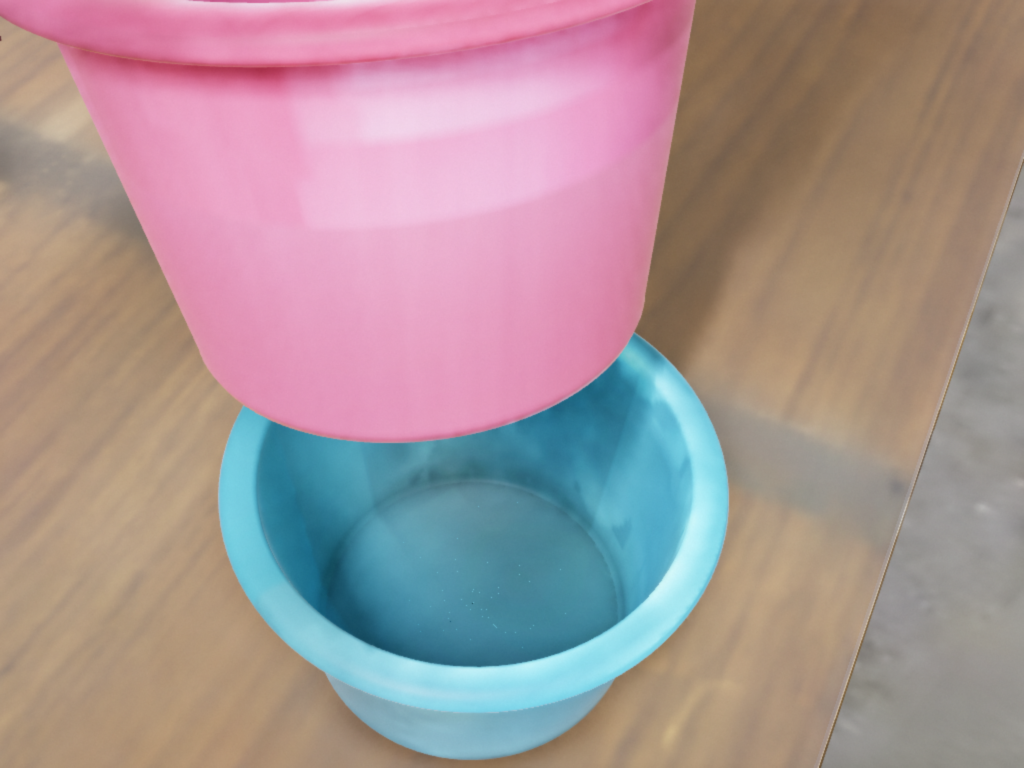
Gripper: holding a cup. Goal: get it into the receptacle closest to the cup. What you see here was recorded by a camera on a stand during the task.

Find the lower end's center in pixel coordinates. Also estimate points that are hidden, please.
(422, 303)
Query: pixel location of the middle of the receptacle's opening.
(476, 460)
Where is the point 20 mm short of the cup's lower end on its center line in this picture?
(403, 149)
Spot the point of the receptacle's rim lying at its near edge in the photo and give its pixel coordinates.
(480, 666)
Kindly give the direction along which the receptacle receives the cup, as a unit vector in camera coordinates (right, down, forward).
[-0.04, 0.63, 0.78]
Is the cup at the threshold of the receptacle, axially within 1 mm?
no
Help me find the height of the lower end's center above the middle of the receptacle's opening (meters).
0.037
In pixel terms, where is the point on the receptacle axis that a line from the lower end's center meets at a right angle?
(481, 284)
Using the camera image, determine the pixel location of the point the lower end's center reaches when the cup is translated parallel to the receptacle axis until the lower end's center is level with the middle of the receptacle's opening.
(428, 478)
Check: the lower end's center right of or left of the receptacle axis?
left
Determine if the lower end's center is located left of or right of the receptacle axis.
left
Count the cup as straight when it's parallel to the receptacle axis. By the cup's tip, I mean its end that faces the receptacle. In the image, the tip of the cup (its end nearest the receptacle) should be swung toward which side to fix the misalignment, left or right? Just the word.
left
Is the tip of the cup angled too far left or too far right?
Too far right
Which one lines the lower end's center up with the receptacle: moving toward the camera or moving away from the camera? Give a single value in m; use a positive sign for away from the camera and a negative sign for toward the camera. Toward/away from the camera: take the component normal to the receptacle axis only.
0.003
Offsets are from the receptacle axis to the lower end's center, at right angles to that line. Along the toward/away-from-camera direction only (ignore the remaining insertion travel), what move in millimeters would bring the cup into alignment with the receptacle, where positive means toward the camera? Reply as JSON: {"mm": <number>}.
{"mm": -3}
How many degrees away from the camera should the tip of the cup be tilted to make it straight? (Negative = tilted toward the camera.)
13°
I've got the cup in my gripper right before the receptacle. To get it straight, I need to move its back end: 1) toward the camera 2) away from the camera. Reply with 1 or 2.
1
